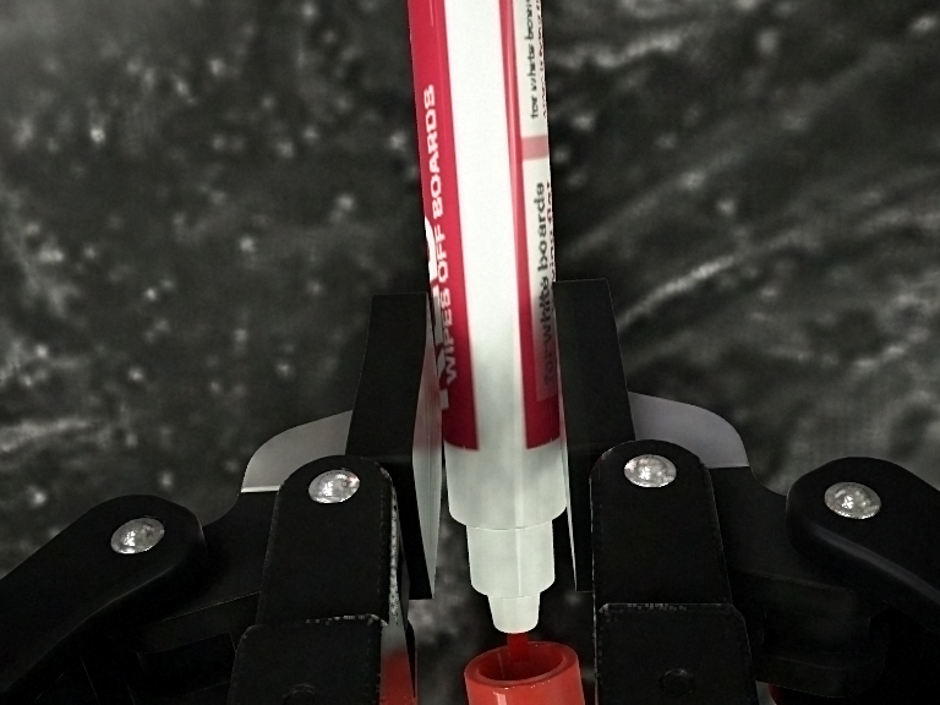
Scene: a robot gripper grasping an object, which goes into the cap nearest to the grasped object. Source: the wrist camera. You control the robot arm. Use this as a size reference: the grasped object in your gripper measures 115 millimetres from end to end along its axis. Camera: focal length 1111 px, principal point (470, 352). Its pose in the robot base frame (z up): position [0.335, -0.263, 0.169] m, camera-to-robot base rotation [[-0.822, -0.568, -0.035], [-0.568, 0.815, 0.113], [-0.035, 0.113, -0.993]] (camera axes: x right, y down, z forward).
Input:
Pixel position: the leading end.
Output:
(518, 657)
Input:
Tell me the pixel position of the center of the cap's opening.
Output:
(520, 662)
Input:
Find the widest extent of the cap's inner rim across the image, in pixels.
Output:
86 px
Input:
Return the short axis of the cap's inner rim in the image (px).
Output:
32 px
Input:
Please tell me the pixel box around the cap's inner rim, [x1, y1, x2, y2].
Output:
[478, 645, 562, 680]
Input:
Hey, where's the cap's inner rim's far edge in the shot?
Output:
(517, 647)
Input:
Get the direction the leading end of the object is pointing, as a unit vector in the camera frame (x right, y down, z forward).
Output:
[0.07, 0.97, 0.22]
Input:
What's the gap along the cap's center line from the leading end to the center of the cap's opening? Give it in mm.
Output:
1 mm
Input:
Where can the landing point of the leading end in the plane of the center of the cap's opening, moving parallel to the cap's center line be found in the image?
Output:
(520, 667)
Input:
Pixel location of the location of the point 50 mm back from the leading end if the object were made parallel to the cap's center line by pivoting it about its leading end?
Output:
(465, 323)
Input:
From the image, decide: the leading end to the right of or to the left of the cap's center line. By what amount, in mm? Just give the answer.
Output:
0 mm
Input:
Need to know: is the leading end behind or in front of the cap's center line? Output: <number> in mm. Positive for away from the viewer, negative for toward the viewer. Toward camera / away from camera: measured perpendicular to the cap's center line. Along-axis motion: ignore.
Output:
-2
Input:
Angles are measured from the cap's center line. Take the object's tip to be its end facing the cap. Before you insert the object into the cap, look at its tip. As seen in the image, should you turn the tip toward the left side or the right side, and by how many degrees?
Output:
The right side, 5 degrees
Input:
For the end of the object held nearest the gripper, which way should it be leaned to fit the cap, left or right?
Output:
left
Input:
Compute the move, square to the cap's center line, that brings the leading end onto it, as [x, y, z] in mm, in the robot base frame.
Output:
[-0.1, 0.0, -1.6]
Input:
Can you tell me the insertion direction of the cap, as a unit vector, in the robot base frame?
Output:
[-0.69, 0.72, 0.01]
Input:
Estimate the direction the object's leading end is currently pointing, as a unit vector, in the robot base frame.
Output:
[-0.62, 0.78, -0.12]
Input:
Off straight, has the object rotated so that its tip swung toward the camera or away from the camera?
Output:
Away from the camera
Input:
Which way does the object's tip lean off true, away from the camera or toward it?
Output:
Away
